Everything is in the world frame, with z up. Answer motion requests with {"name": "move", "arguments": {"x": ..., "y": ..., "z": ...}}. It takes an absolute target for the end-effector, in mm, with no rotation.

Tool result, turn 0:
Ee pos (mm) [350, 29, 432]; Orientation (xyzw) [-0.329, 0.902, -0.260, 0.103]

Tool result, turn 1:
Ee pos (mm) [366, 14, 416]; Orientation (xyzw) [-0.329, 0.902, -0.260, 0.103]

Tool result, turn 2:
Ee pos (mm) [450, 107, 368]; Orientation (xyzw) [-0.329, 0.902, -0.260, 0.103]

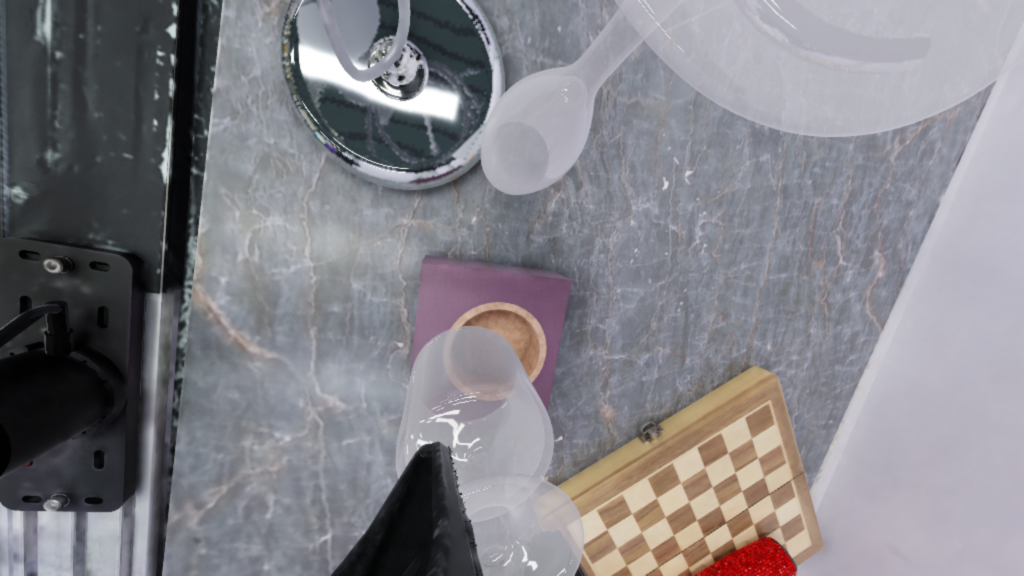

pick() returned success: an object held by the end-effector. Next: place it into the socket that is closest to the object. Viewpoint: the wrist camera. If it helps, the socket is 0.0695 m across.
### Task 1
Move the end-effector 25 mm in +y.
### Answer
{"name": "move", "arguments": {"x": 450, "y": 132, "z": 368}}
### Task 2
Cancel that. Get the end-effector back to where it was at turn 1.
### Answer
{"name": "move", "arguments": {"x": 366, "y": 14, "z": 416}}
